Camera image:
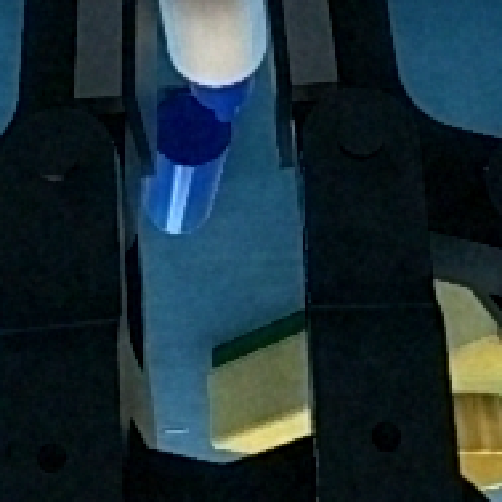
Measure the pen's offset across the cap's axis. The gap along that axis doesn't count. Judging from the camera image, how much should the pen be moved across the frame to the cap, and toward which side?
5.2 mm toward the left
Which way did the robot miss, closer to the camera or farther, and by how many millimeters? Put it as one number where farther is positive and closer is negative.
+1.0 mm
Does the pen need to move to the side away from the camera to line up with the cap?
No
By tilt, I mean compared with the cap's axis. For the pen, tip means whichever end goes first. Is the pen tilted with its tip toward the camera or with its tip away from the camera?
It's tilted 3° with its tip away from the camera.
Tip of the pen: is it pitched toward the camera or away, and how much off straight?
Away, 3°
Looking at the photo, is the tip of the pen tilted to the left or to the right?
To the right.
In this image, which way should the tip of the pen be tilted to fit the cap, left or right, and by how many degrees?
Left, 9 degrees
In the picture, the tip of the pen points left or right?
right
